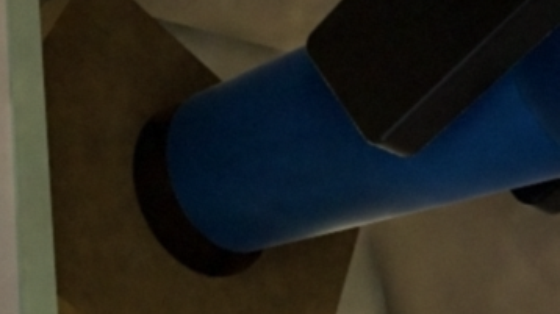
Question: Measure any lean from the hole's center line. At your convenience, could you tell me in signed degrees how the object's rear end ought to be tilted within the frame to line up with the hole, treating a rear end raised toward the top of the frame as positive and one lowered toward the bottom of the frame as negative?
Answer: +3°

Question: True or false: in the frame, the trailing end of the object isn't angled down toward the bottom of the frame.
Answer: False

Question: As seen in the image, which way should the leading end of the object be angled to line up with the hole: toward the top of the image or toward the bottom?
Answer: bottom

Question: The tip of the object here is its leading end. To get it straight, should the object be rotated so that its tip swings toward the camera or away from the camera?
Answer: Away from the camera

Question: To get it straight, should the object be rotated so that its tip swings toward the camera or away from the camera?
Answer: Away from the camera

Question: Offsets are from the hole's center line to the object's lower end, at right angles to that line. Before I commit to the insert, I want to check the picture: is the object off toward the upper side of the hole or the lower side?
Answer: It's off toward the upper side in the picture.

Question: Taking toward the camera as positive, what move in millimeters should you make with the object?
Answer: 3.3 mm
